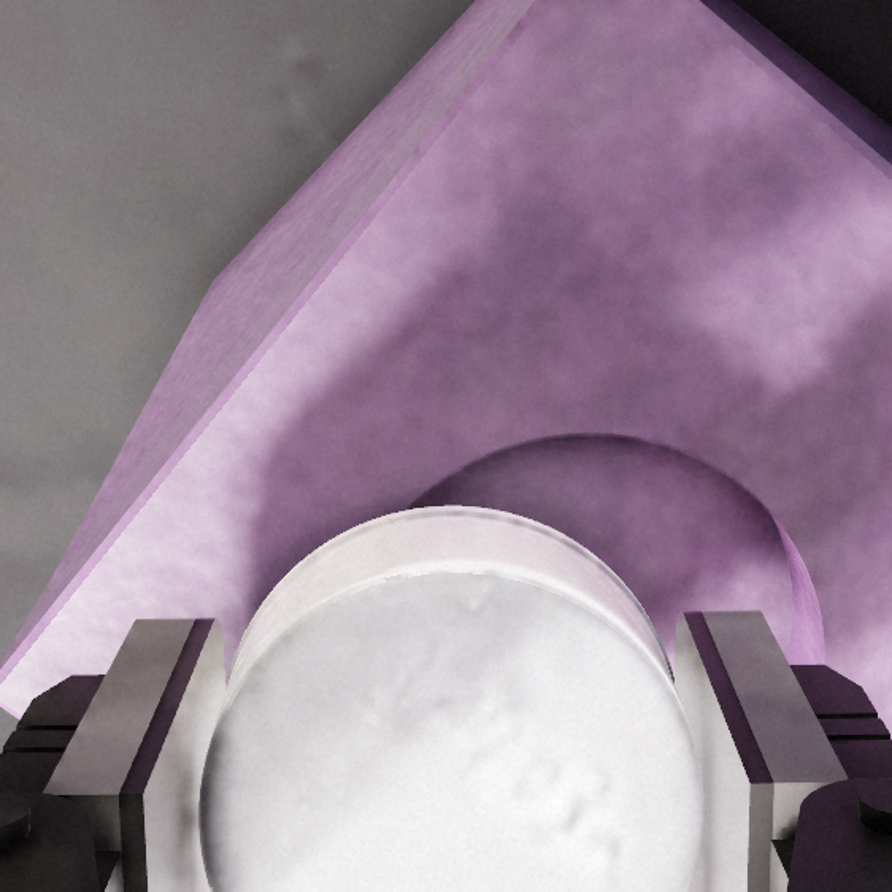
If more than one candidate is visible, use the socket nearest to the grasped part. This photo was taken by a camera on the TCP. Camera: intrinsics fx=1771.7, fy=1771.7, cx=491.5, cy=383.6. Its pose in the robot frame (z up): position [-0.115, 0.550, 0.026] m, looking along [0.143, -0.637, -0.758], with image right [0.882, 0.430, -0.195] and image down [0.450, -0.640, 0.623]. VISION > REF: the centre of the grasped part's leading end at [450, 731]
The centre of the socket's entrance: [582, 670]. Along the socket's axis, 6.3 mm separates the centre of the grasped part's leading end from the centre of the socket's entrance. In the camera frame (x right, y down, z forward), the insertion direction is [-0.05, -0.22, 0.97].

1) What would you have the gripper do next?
Tilt the grasped part's back end 7° further from the camera, pivoting on its leading end. Shift the grasped part 12.7 mm to the right. Then guide it straight in.

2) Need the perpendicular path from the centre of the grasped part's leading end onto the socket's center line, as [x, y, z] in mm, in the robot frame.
[9.5, 7.4, -4.3]

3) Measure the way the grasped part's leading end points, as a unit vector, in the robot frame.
[0.07, -0.59, -0.80]

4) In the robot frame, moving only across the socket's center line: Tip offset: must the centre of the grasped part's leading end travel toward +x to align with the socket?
yes
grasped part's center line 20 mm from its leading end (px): [453, 804]
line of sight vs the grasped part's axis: 16°
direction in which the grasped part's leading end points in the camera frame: [-0.04, -0.09, 1.00]
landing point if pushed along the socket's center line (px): [448, 703]
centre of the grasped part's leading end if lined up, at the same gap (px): [589, 696]
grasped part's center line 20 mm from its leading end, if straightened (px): [456, 835]
